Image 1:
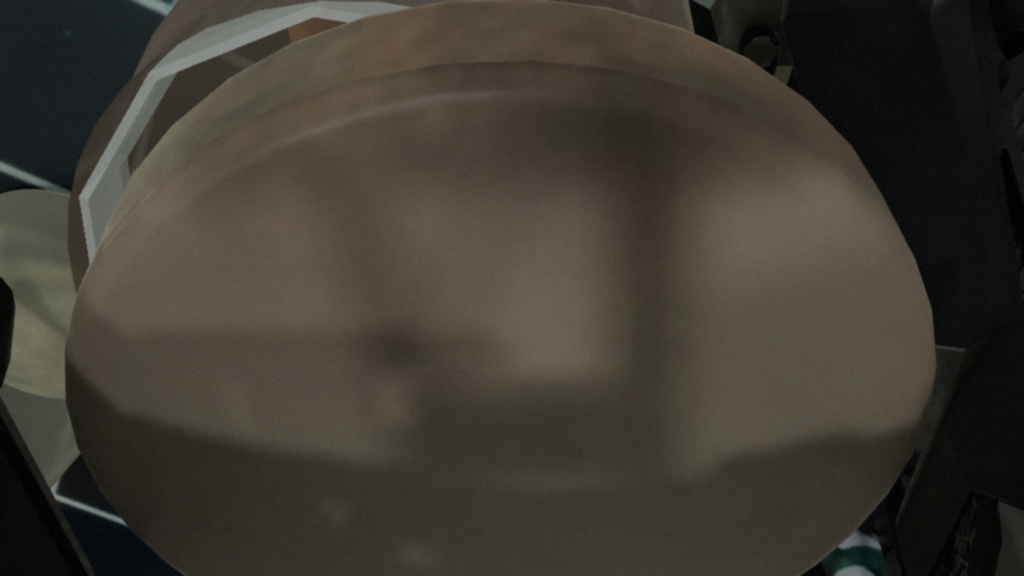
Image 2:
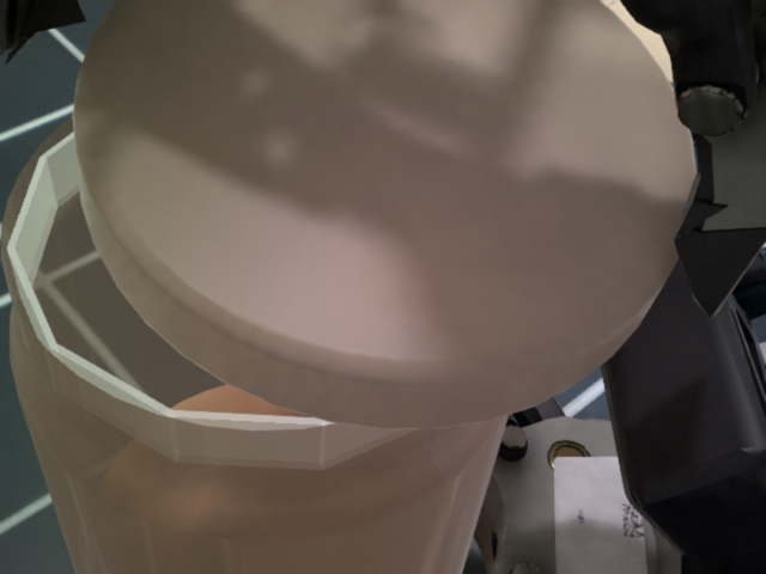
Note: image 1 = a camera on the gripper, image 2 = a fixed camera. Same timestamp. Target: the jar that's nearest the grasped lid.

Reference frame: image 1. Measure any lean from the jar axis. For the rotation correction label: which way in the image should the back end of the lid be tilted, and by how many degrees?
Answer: Left, 8°

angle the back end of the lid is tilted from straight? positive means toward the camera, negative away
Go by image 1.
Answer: -4°

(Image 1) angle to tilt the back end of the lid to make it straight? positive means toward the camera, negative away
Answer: +4°

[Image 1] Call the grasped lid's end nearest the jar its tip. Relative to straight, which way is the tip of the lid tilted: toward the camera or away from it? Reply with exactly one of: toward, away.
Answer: toward

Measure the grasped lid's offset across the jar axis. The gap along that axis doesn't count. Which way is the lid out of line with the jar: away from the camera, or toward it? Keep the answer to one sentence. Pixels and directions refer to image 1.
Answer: It is out of line toward the camera.

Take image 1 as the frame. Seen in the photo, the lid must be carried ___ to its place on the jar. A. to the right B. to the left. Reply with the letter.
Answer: B
